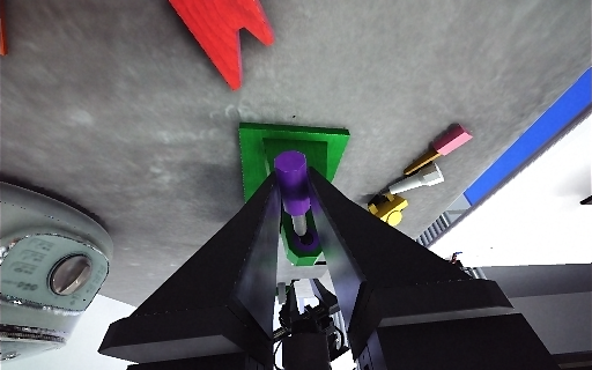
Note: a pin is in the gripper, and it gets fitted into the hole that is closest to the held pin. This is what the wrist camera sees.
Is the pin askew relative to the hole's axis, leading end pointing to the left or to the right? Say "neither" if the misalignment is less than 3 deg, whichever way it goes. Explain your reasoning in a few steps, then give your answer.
Leading end at [301, 232]
50 mm back along its center line: [293, 180]
If it were straight, that would be at [314, 183]
The difference has a component of 21.7 px to the left
At about 2.05 px/mm, that's 21.7 / 2.05 = 10.6 mm
Its back end leans asin(10.6 / 50) = 12° that way, so its leading end points to the right
Answer: right
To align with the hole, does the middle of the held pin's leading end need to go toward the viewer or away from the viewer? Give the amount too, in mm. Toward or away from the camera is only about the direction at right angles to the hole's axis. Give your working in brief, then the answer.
Leading end at [301, 232], hole at [306, 238]
Gap along the axis ≈ 4.3 mm
Pushed straight in, it lands at [300, 235]
Its miss has a component of 1.5 px away from the viewer
Scale that way ≈ 1.35 px/mm
Offset = 1.5 / 1.35 = 1.1 mm
Answer: 1.1 mm toward
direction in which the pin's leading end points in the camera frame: [0.10, 0.67, 0.74]
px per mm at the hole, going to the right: 1.5
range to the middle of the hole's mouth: 15.1 cm
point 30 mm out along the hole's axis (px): [314, 214]
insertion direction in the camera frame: [-0.11, 0.63, 0.76]
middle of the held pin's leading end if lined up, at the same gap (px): [307, 235]
